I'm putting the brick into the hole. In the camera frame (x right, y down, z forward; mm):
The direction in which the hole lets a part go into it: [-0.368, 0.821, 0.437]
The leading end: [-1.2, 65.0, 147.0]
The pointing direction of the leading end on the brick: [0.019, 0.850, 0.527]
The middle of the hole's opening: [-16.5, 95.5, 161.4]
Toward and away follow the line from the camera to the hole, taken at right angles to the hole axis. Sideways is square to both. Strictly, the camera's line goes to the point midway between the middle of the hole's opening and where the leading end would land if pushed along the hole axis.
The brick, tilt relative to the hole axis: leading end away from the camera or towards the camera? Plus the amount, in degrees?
Away, 13.3°

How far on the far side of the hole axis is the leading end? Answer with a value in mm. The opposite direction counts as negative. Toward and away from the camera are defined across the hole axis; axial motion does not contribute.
2.2

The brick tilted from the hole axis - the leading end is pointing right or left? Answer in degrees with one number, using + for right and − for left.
18.9

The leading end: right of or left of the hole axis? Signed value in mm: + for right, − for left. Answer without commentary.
1.0
